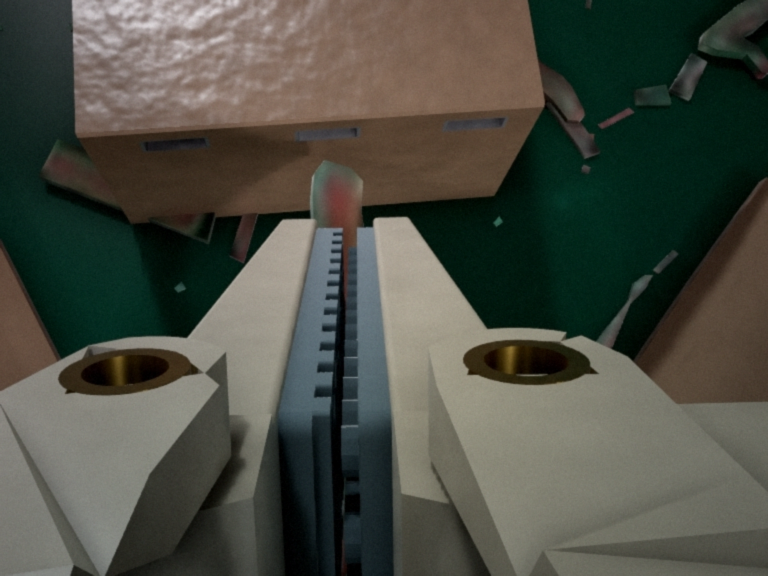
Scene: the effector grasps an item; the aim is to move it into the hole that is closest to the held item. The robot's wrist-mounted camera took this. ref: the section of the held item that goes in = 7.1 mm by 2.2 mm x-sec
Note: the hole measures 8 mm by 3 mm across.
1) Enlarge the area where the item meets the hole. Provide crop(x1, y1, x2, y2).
crop(260, 90, 410, 240)
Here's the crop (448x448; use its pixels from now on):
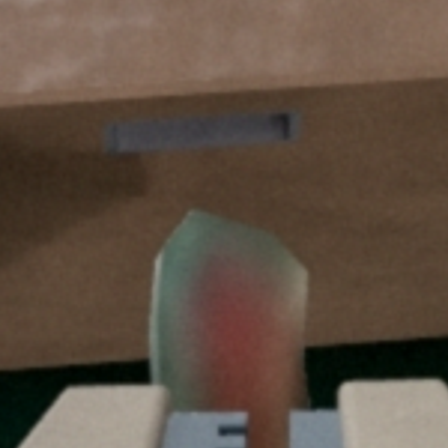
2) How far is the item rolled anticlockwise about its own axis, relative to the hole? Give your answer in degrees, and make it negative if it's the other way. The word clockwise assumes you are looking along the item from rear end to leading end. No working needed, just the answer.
-8.8
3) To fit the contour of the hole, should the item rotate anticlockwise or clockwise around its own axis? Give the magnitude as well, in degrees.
anticlockwise, 8.8°
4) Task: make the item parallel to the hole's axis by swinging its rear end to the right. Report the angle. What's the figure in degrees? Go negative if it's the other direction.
1.2
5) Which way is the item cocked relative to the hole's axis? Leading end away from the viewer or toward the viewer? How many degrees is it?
toward, 0.7°
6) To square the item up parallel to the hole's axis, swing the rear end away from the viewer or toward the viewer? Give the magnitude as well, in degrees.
toward, 0.7°
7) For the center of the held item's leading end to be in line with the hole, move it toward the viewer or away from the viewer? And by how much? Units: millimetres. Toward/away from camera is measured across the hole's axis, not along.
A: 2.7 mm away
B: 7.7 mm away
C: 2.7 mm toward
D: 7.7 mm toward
A
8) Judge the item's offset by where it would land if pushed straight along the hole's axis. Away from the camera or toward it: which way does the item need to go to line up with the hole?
away
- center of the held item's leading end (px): (217, 217)
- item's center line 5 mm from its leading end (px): (226, 325)
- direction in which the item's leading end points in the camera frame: [-0.09, -0.97, 0.23]
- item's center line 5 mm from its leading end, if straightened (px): (228, 324)
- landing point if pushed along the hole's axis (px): (206, 106)
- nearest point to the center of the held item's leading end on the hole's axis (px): (213, 241)
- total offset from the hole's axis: 2.7 mm
